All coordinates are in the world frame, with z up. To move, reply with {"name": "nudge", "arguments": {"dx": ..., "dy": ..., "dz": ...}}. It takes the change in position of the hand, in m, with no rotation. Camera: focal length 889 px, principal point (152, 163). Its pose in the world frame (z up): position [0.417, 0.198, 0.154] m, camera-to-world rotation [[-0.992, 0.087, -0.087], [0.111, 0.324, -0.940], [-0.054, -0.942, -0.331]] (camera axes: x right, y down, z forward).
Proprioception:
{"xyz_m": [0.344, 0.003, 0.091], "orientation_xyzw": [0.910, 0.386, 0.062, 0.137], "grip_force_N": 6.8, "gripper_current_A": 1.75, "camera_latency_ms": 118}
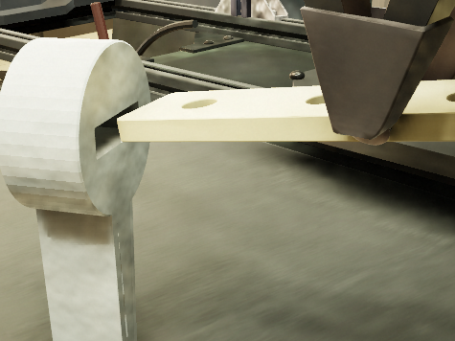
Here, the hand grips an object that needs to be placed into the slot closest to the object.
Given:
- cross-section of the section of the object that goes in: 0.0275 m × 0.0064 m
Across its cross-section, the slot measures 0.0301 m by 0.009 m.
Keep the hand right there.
{"name": "nudge", "arguments": {"dx": 0.000, "dy": 0.000, "dz": 0.000}}

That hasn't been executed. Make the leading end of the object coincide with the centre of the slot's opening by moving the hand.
{"name": "nudge", "arguments": {"dx": 0.007, "dy": -0.003, "dz": -0.004}}
